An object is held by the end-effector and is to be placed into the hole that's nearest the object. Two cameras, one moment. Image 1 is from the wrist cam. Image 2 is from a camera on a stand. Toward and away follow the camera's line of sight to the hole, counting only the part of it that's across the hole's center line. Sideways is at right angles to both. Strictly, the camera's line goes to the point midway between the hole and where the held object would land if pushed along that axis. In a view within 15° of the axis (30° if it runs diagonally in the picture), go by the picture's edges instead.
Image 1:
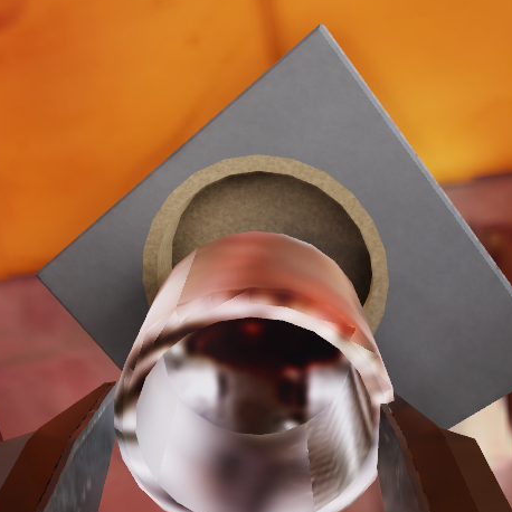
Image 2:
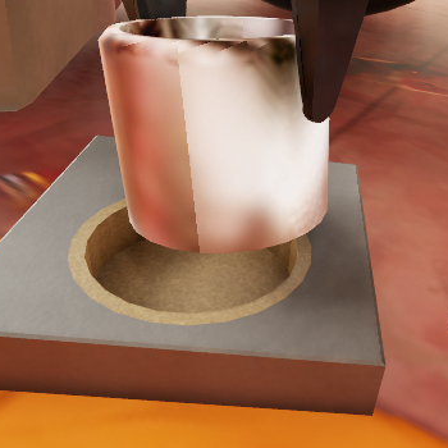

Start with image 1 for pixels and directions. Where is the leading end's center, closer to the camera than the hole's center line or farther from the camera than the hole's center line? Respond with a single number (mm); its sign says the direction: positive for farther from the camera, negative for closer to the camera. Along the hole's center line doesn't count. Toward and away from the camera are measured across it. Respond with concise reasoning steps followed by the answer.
Image 1: leading end at [257, 337], hole at [262, 281]
Image 2: leading end at [231, 204], hole at [196, 243]
Let g be the gap along the axis, d the offset away from image 1's camera, and s the offset to the right in image 1
s ≈ 4.5 mm
In image 1 it looks 12.7 mm out along the axis: 0.32 g + 0.94 d - 0.04 s = 12.7
In image 2 it looks 10.4 mm out along the axis: 0.82 g + 0.16 d + 0.55 s = 10.4
Solving: g = 7.5 mm, d = 11.2 mm
Answer: 11.2
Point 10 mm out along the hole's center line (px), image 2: [196, 211]
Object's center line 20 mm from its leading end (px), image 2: [226, 134]
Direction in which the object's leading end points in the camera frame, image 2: [-0.02, 0.89, 0.46]
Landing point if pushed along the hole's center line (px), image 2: [230, 227]
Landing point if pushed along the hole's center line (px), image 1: [262, 326]

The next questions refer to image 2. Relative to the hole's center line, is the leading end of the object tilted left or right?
Right

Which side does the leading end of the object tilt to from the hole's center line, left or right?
Right
